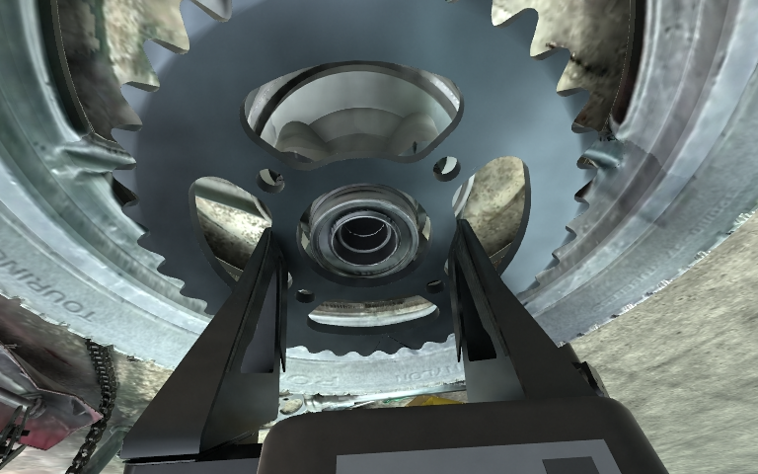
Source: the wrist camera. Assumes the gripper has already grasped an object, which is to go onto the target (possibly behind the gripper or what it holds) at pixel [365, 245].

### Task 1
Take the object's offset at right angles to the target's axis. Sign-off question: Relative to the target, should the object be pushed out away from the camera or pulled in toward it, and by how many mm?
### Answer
Out away from the camera, 14 mm
